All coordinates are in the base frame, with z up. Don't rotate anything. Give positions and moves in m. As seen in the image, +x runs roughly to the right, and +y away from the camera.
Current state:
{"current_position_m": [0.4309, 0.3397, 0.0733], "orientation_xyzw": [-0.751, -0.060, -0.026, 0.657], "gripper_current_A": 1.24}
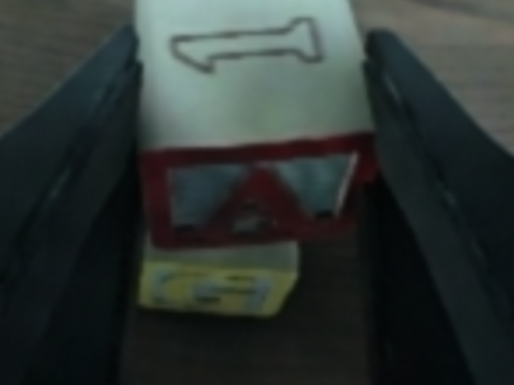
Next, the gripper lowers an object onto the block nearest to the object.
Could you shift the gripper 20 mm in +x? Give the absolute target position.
[0.4509, 0.3397, 0.0733]
